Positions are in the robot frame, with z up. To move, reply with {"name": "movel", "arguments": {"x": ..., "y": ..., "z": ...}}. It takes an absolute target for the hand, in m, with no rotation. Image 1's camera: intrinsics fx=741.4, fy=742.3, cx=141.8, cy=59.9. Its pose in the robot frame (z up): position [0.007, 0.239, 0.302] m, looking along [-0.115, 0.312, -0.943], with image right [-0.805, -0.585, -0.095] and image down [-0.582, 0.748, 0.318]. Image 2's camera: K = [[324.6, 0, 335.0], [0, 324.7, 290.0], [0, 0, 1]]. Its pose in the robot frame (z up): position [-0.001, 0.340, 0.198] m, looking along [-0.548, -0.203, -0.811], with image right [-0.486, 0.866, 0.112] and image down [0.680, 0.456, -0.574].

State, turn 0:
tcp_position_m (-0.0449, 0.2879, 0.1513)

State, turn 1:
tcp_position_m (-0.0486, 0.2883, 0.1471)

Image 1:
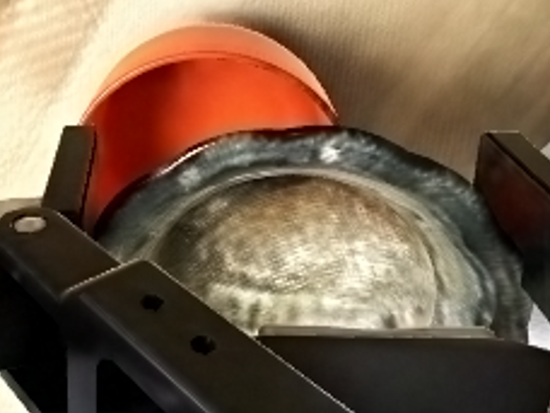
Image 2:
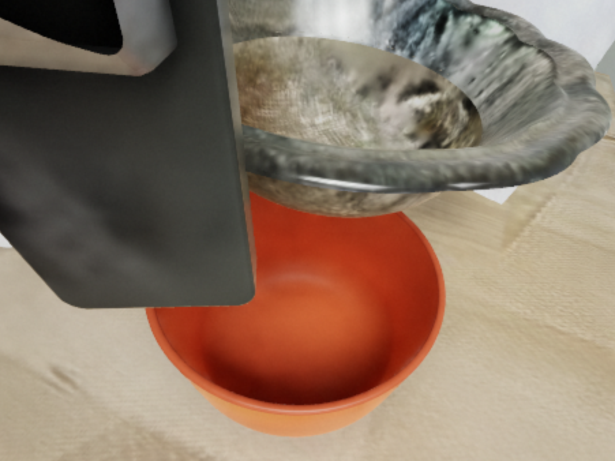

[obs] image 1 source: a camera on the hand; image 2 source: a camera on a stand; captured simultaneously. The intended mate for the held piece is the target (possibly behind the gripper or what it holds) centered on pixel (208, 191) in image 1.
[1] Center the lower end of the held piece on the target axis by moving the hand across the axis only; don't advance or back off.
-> {"name": "movel", "arguments": {"x": -0.0299, "y": 0.2925, "z": 0.1471}}
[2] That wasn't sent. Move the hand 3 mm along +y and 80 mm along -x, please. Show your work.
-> Now at (-0.0486, 0.2883, 0.1471)
Move by (-0.0800, 0.0030, 0.0000)
x: -0.0486 - 0.0800 = -0.1286
y: 0.2883 + 0.0030 = 0.2913
z: 0.1471 + 0.0000 = 0.1471
Answer: {"name": "movel", "arguments": {"x": -0.1286, "y": 0.2913, "z": 0.1471}}
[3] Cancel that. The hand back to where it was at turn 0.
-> {"name": "movel", "arguments": {"x": -0.0449, "y": 0.2879, "z": 0.1513}}
